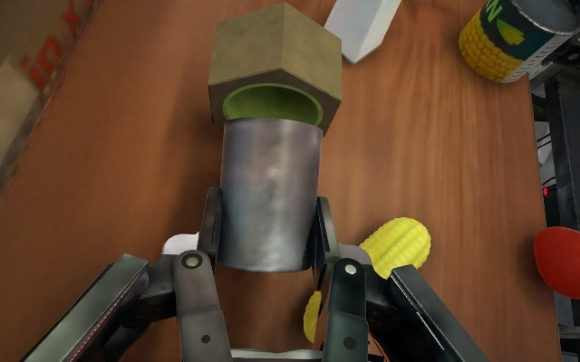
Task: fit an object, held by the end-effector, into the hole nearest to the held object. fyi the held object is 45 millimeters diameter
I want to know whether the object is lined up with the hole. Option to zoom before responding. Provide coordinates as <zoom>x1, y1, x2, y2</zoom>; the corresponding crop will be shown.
<zoom>110, 0, 430, 320</zoom>
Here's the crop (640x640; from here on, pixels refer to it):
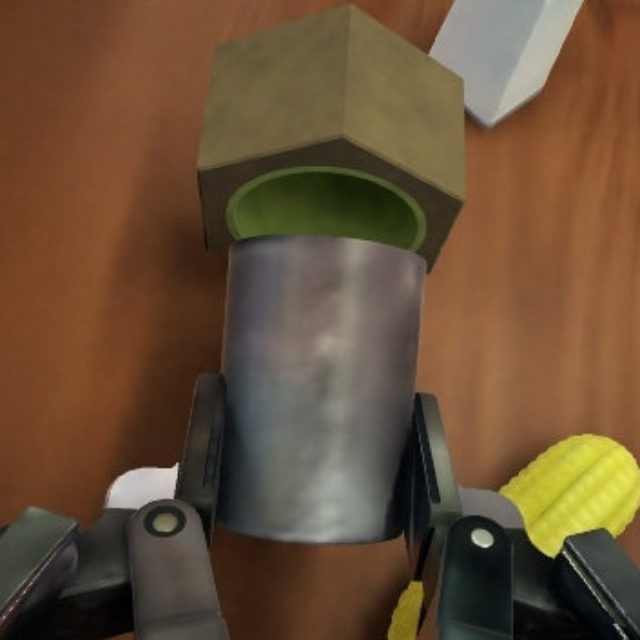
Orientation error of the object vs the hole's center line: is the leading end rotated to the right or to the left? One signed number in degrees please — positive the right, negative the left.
1
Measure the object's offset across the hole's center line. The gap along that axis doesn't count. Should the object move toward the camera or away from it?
away
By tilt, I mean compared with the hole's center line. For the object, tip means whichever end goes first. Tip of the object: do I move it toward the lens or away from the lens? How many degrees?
Away from the lens, 18°
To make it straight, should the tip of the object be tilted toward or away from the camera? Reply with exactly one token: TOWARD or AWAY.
AWAY
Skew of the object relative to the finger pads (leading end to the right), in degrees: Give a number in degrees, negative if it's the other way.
0
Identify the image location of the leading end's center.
[328, 257]
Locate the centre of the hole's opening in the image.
[326, 228]
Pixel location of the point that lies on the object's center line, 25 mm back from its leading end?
[320, 365]
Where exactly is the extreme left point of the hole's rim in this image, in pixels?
[234, 221]
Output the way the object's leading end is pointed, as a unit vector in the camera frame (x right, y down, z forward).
[0.08, -1.00, 0.06]
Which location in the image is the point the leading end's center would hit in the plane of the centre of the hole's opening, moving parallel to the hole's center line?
[332, 201]
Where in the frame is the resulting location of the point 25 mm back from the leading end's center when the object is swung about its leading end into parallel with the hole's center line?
[322, 358]
